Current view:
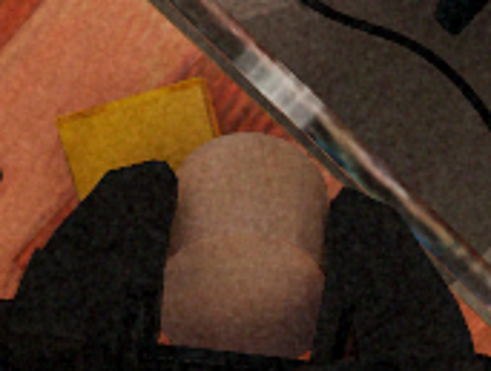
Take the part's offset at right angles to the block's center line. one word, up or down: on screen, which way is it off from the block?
down

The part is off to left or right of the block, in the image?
Right

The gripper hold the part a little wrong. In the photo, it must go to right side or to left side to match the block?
Left side

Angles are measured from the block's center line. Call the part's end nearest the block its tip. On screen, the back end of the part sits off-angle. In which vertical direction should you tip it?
Up

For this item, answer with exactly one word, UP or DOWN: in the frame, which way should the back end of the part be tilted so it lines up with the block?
UP

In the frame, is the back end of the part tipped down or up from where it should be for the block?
down

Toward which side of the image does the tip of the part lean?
Right
